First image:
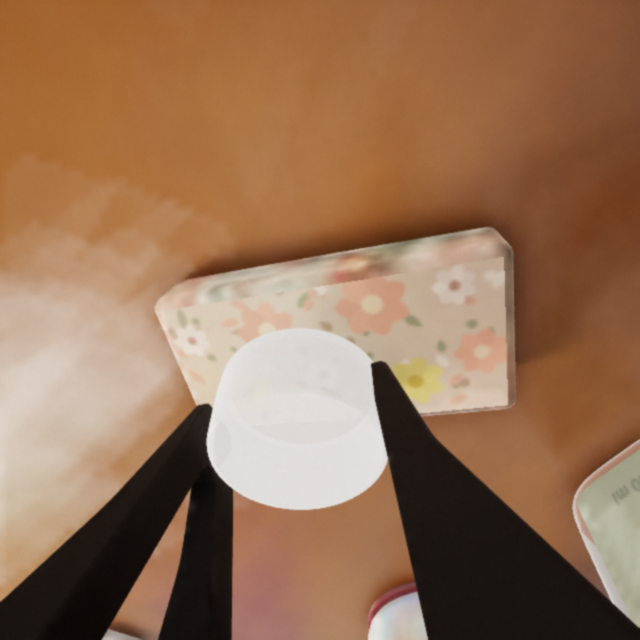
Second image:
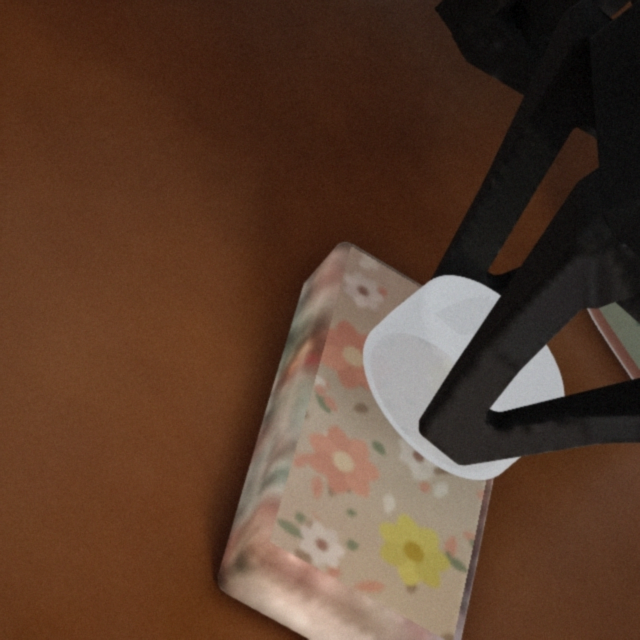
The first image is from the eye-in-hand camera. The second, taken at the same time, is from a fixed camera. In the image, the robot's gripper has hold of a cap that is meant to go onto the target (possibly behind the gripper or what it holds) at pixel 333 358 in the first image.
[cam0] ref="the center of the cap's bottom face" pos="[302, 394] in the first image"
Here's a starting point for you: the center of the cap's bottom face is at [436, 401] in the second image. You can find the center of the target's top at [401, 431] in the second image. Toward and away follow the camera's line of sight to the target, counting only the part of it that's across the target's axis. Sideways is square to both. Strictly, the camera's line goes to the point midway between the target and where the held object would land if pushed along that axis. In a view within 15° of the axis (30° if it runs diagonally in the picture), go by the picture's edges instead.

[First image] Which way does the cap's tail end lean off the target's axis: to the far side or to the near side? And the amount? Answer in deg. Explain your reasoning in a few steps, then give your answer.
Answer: If it were straight, the cap would be seen about 39° from end-on
It's seen about 42° from end-on
Its tail end leans 42 - 39 = 3° to the far side, so its leading end points to the near side
Answer: 3 degrees to the far side

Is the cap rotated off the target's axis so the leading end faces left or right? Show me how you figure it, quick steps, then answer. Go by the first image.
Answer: Leading end at [302, 394]
20 mm back along its center line: [298, 453]
If it were straight, that would be at [286, 448]
The difference has a component of 12.4 px right
At about 4.35 px/mm, that's 12.4 / 4.35 = 2.9 mm
Its tail end leans asin(2.9 / 20) = 8° that way, so its leading end points left
Answer: left
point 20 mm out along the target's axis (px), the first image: [325, 399]
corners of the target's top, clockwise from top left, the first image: [153, 308], [509, 248], [515, 409], [210, 435]
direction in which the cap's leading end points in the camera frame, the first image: [0.01, -0.53, 0.85]
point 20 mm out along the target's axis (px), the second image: [448, 384]
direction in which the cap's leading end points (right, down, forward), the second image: [-0.61, 0.59, 0.53]
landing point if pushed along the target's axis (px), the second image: [391, 446]
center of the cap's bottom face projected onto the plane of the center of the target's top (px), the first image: [312, 356]
